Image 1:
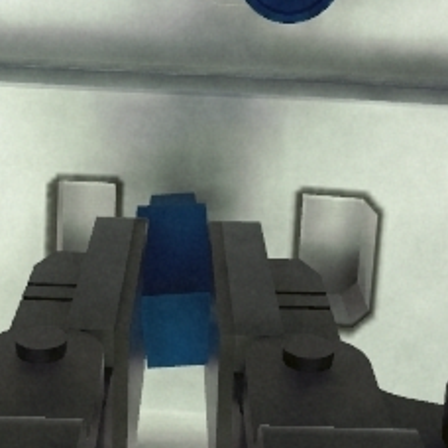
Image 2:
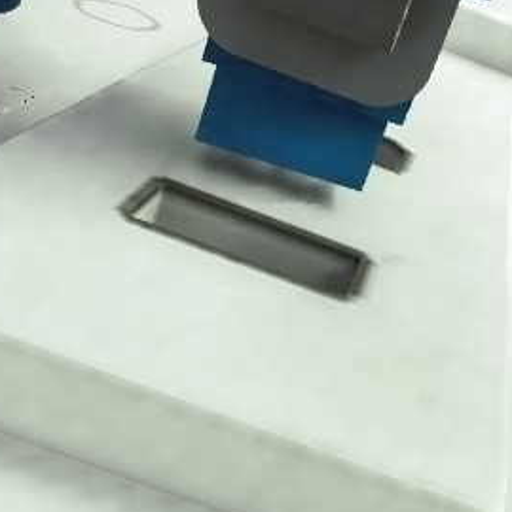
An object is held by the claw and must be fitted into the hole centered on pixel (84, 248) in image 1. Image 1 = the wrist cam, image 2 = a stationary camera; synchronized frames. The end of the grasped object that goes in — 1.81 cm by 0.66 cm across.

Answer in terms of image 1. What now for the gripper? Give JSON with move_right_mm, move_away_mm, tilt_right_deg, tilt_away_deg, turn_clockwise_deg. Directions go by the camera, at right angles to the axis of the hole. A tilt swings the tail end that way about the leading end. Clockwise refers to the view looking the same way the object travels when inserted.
{"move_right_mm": -13.8, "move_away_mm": 2.2, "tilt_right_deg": 0, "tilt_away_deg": 0, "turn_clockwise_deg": 9}
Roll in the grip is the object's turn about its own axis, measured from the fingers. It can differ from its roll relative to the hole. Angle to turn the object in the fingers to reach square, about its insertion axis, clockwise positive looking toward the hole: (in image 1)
+7.8°
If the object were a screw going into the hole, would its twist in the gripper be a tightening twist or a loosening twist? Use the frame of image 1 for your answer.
It would be a loosening twist of 7.8 degrees.
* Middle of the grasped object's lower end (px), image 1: [179, 251]
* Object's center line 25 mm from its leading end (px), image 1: [179, 326]
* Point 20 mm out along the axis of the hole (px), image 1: [72, 304]
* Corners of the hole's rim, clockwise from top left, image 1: [57, 180], [115, 183], [111, 313], [53, 311]
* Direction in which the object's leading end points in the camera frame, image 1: [0.01, -0.21, 0.98]
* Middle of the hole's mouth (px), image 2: [250, 235]
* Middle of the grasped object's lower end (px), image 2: [282, 156]
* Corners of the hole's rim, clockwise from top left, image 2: [126, 212], [162, 181], [360, 256], [345, 294]
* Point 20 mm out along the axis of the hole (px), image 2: [319, 36]
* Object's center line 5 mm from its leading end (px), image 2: [297, 114]
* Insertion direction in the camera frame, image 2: [-0.36, 0.89, 0.27]
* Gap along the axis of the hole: 3.1 mm
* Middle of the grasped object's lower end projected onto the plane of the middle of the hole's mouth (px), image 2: [273, 182]
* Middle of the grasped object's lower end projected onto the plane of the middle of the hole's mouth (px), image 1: [179, 243]
